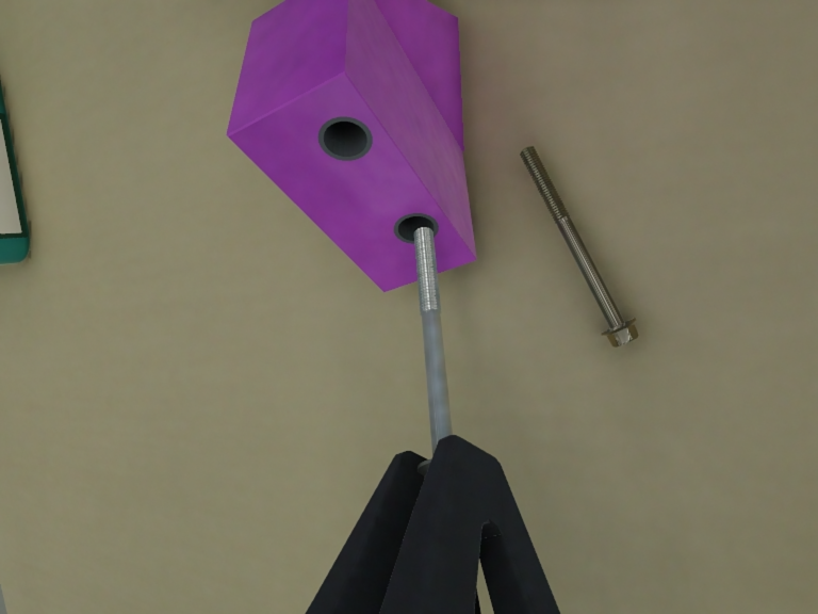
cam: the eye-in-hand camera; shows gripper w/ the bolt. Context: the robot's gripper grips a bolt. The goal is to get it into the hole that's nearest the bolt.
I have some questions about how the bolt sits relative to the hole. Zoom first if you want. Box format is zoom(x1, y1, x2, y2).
zoom(330, 190, 510, 370)
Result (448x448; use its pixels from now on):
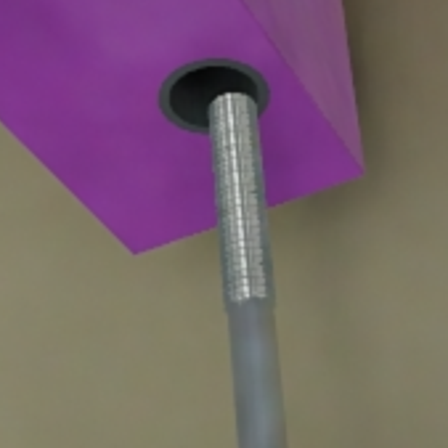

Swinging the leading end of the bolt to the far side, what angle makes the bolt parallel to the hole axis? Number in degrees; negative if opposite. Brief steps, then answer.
Leading end at (231, 104)
30 mm back along its center line: (255, 363)
If it were straight, that would be at (249, 361)
The difference has a component of 2.5 px to the far side
At about 5.97 px/mm, that's 2.5 / 5.97 = 0.4 mm
Its tail end leans asin(0.4 / 30) = 1° that way, so its leading end points to the near side
Answer: 1

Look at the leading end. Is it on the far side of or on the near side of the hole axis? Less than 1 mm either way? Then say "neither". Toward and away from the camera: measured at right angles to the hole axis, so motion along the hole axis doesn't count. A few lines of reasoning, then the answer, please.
Leading end at (231, 104), hole at (213, 97)
Gap along the axis ≈ 3.9 mm
Pushed straight in, it lands at (230, 75)
Its miss has a component of 20.9 px to the near side
Scale that way ≈ 6.73 px/mm
Offset = 20.9 / 6.73 = 3.1 mm
Answer: Near side

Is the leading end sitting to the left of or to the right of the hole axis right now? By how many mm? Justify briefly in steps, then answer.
Leading end at (231, 104), hole at (213, 97)
Gap along the axis ≈ 3.9 mm
Pushed straight in, it lands at (230, 75)
Its miss has a component of 17.5 px right
Scale that way ≈ 9.82 px/mm
Offset = 17.5 / 9.82 = 1.8 mm
Answer: Right, 1.8 mm

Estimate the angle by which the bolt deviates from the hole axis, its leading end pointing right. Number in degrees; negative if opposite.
-1
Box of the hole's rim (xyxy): [168, 66, 259, 127]
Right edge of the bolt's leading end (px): (256, 102)
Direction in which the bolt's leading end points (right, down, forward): [-0.05, -0.83, 0.55]
